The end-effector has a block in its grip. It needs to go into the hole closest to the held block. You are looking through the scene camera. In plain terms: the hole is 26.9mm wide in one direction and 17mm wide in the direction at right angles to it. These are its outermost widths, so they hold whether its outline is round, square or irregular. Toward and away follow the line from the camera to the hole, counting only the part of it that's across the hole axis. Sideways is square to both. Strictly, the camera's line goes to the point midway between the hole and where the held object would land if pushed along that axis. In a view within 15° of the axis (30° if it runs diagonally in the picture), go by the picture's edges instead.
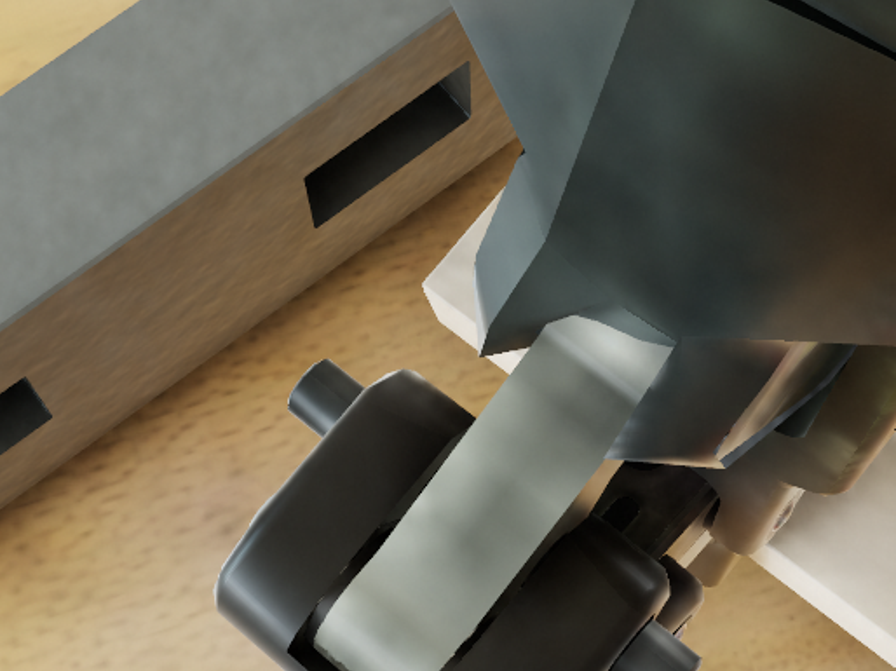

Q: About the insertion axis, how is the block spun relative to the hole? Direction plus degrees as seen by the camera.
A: CCW 7°

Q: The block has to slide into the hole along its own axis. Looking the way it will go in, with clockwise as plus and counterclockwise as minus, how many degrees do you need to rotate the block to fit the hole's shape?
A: +7°

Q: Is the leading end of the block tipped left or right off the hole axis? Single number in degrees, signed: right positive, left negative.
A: -12
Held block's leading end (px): (489,232)
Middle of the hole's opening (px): (390,146)
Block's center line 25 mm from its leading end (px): (644,344)
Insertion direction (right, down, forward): [-0.58, -0.72, 0.38]
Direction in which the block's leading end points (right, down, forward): [-0.72, -0.56, 0.41]
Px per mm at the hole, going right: 7.6
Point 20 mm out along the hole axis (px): (484,255)
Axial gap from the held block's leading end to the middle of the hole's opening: 18 mm
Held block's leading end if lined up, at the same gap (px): (473,242)
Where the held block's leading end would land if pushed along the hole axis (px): (405,136)
